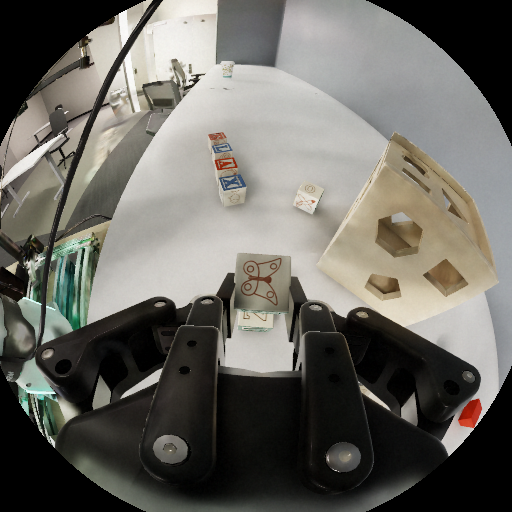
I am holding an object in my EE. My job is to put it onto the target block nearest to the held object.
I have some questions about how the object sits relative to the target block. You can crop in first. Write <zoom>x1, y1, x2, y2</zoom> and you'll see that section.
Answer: <zoom>210, 240, 330, 360</zoom>
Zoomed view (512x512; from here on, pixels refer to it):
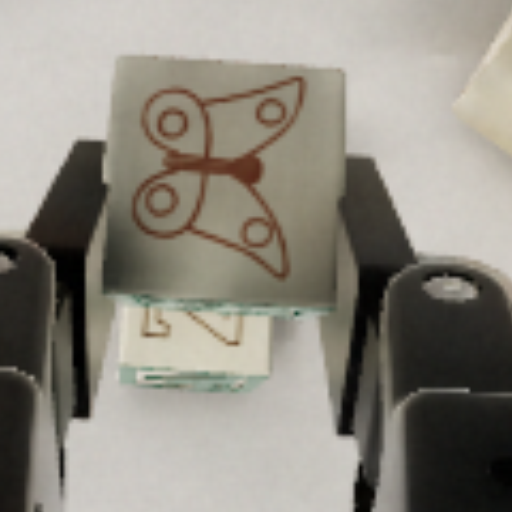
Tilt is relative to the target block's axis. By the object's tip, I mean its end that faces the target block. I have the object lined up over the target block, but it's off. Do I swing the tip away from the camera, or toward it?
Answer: Toward the camera.
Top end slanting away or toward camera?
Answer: toward
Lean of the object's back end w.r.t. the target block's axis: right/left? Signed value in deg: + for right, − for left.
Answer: -2
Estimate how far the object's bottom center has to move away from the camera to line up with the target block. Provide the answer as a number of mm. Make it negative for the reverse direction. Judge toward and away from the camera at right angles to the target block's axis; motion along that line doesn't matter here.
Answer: -3.9
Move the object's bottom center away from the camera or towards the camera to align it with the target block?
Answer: Towards
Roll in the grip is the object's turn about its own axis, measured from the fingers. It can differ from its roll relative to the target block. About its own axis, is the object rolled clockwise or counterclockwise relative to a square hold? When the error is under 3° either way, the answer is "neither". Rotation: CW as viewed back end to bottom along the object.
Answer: neither
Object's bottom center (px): (223,216)
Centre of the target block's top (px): (200,295)
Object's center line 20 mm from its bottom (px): (224,192)
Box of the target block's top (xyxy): [116, 215, 277, 377]
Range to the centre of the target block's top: 16.2 cm
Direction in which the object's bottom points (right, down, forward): [0.02, 0.34, 0.94]
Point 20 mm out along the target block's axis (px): (210,268)
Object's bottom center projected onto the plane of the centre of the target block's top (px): (202,276)
